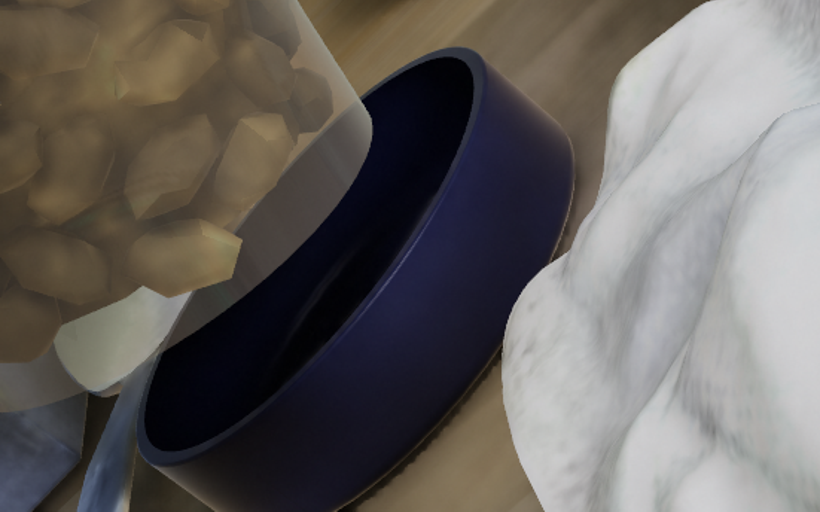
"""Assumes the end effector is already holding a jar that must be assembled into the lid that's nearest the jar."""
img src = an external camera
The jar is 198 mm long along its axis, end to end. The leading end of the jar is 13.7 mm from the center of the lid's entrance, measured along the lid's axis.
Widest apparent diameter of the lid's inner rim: 497 px
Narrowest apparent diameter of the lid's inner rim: 142 px
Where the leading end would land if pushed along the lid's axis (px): [248, 312]
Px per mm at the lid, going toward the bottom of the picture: 7.9
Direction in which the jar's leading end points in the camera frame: [0.49, 0.78, 0.38]

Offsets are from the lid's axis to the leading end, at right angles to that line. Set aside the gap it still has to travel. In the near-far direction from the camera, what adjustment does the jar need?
Move it nearer the camera.

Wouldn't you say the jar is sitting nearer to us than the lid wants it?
No
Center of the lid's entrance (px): [305, 247]

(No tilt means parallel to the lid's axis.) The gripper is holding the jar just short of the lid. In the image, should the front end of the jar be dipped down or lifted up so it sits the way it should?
up

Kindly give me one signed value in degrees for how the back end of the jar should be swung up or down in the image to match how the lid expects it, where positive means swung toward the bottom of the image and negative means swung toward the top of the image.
+15°
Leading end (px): [164, 248]
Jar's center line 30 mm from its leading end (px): [23, 55]

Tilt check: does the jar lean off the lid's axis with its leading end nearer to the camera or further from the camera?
Further

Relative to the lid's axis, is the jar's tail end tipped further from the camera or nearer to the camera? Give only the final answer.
Nearer
